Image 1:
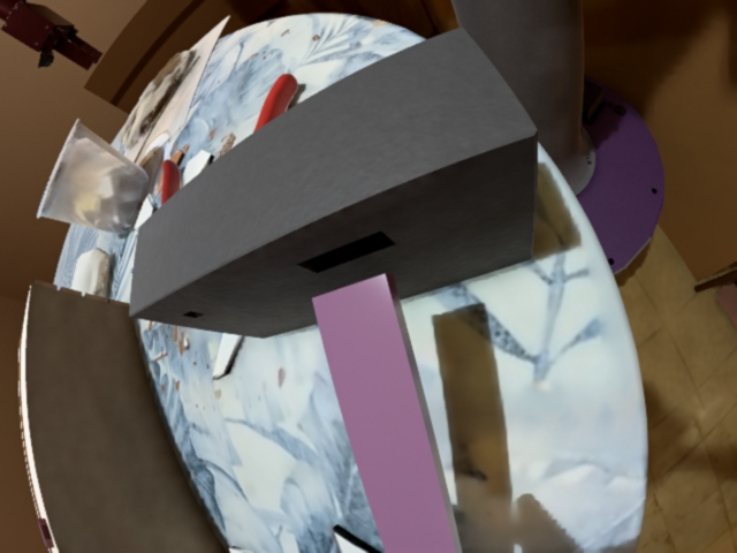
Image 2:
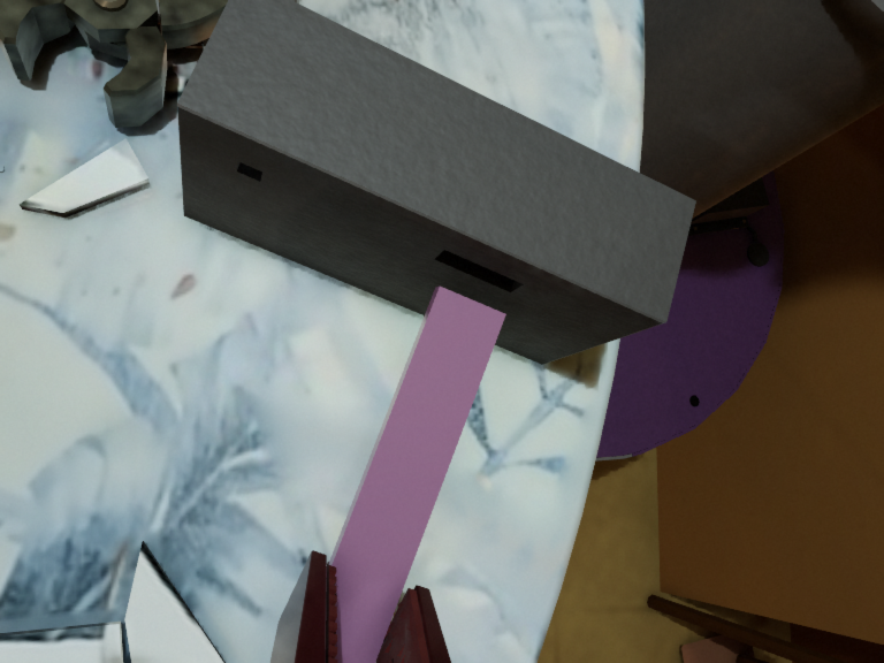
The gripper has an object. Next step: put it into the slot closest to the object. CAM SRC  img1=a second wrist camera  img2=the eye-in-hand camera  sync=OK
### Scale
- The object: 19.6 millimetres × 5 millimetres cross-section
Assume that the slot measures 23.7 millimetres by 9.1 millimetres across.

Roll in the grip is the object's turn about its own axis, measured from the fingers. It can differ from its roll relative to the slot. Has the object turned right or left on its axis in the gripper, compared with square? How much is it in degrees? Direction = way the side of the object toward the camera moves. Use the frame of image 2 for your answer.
left, 1 degree
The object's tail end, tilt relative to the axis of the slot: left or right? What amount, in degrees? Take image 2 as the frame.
left, 3 degrees
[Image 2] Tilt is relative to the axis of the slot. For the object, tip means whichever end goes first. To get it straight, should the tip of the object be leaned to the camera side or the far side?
Lean it 11° to the far side.
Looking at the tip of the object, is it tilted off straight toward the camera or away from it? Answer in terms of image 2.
Toward
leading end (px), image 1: (351, 286)
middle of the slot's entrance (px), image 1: (345, 254)
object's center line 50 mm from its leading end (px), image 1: (403, 483)
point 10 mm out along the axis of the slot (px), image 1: (351, 292)
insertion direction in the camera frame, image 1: [-0.17, -0.93, 0.34]
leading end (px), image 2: (470, 300)
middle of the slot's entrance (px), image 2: (478, 271)
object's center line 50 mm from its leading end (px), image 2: (403, 478)
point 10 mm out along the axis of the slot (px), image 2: (467, 305)
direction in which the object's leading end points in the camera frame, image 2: [0.36, -0.93, 0.10]
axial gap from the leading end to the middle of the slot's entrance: 8.7 mm
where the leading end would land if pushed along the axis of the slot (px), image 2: (480, 271)
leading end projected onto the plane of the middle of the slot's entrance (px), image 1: (346, 253)
